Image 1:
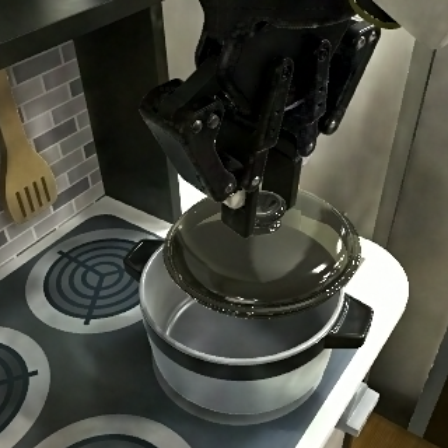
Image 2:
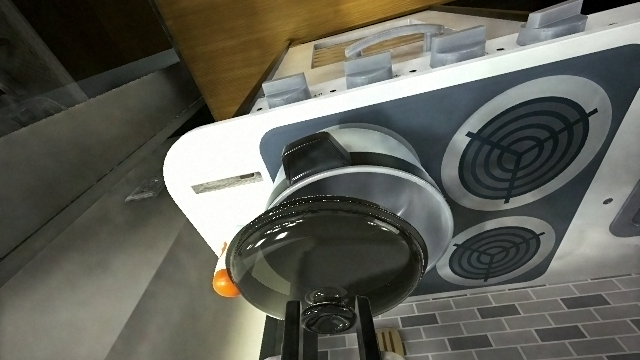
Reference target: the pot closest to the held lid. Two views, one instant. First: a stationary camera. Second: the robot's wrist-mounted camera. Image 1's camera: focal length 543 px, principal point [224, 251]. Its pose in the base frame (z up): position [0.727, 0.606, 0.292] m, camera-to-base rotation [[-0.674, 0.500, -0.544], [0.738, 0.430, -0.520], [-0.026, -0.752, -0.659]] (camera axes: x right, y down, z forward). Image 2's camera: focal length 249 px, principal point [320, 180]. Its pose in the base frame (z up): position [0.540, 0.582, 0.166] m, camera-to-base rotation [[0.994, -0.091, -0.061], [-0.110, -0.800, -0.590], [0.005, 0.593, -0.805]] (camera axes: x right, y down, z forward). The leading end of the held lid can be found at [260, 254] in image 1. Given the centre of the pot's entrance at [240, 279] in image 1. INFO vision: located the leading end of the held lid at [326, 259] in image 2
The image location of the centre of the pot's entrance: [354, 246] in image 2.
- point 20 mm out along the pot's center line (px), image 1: [240, 255]
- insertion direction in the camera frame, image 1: [0.03, 0.75, 0.66]
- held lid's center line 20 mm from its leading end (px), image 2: [327, 289]
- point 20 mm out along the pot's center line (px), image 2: [358, 274]
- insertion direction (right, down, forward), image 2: [0.00, -0.59, 0.81]
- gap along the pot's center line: 7.7 mm
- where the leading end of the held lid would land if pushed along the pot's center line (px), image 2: [325, 249]
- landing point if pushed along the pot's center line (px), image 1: [260, 263]
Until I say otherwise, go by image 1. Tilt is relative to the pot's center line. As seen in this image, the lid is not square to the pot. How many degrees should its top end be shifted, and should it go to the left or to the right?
2 degrees, to the right
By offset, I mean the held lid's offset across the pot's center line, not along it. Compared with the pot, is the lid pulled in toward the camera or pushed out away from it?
Pushed out
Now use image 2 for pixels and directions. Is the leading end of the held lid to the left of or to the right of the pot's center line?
left
